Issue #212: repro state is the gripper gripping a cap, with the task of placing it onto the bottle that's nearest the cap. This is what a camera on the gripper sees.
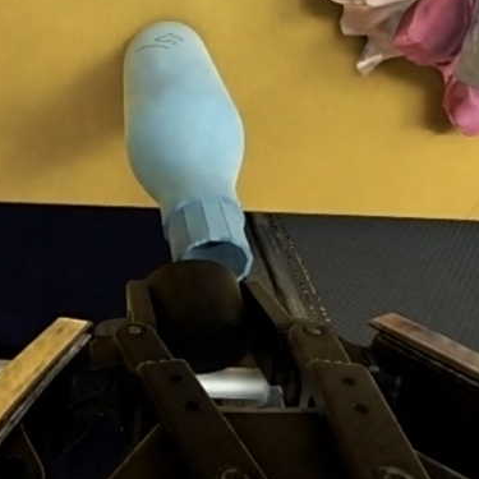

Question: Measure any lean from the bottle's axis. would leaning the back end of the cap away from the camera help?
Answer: no

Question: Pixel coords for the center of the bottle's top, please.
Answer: (213, 265)

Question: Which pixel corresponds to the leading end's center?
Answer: (188, 290)

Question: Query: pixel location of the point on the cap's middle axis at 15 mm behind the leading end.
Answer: (194, 322)

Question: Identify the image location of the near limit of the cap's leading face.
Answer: (180, 259)

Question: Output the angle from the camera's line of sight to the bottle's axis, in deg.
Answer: 45.8

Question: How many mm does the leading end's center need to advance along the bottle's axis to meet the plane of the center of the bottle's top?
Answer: 13.0 mm

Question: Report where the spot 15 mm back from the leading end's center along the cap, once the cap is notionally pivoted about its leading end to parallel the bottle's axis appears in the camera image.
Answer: (194, 320)

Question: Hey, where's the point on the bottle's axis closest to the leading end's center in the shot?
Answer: (219, 288)

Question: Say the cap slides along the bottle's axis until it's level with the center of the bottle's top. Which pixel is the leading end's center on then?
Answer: (184, 267)
